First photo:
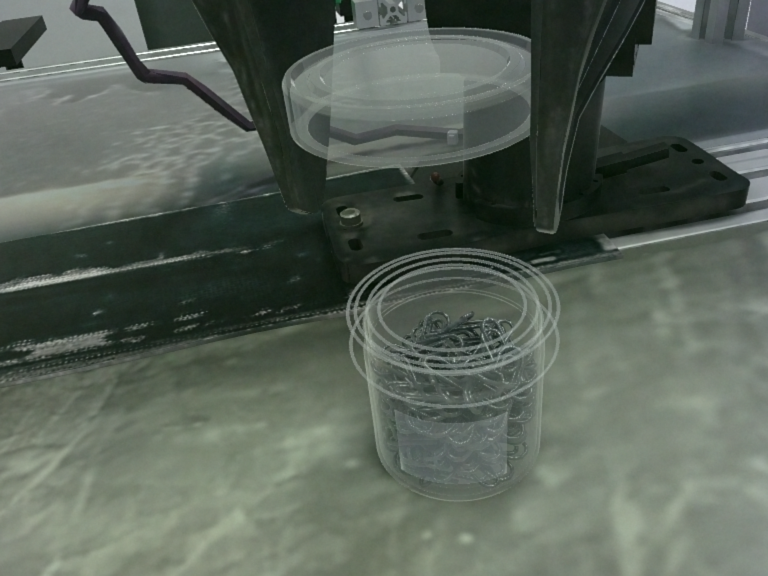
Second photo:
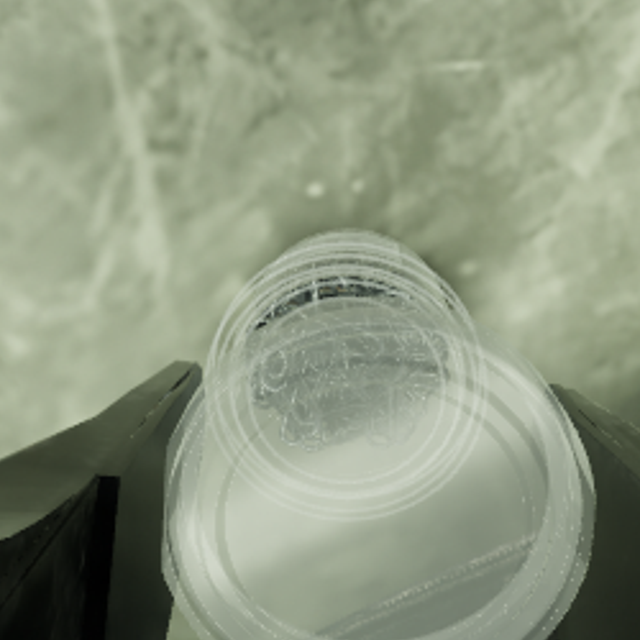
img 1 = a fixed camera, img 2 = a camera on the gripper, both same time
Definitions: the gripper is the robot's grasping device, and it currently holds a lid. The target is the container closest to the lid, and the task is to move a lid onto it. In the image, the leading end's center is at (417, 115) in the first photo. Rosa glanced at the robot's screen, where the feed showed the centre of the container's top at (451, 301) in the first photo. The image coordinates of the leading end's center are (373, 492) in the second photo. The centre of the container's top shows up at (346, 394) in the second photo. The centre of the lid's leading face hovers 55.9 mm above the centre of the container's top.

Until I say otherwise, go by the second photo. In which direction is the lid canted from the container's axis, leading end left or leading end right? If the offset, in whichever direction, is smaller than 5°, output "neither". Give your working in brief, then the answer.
Leading end at (373, 492)
10 mm back along its center line: (374, 525)
If it were straight, that would be at (374, 525)
The difference has a component of 0.2 px right
At about 7.43 px/mm, that's 0.2 / 7.43 = 0.0 mm
Its tail end leans asin(0.0 / 10) = 0° that way
So: neither
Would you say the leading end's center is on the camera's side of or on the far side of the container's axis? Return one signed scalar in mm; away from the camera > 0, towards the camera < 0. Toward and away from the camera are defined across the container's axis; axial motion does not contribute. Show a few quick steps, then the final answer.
The second photo: leading end at (373, 492), container at (346, 394)
The first photo: leading end at (417, 115), container at (451, 301)
Let g be the gap along the axis, d the offset away from the second photo's camera, and s the offset to the right in the second photo
s ≈ 4.7 mm
In the second photo it looks 14.0 mm out along the axis: 0.34 g + 0.94 d - 0.04 s = 14.0
In the first photo it looks 43.2 mm out along the axis: 0.82 g + 0.56 d + 0.12 s = 43.2
Solving: g = 55.4 mm, d = -4.9 mm
So: -4.9
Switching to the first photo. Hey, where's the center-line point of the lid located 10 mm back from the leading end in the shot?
(414, 71)
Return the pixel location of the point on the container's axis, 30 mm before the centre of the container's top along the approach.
(446, 205)
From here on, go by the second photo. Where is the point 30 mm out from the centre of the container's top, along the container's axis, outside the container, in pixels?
(343, 453)
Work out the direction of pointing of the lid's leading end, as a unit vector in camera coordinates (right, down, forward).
[0.00, -0.30, 0.95]
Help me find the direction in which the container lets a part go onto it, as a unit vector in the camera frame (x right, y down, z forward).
[0.00, -0.30, 0.95]
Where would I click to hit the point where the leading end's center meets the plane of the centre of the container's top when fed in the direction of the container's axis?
(368, 370)
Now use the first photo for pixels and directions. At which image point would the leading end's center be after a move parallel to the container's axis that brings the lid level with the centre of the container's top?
(430, 311)
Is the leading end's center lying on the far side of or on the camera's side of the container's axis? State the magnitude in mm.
4.1 mm to the camera's side
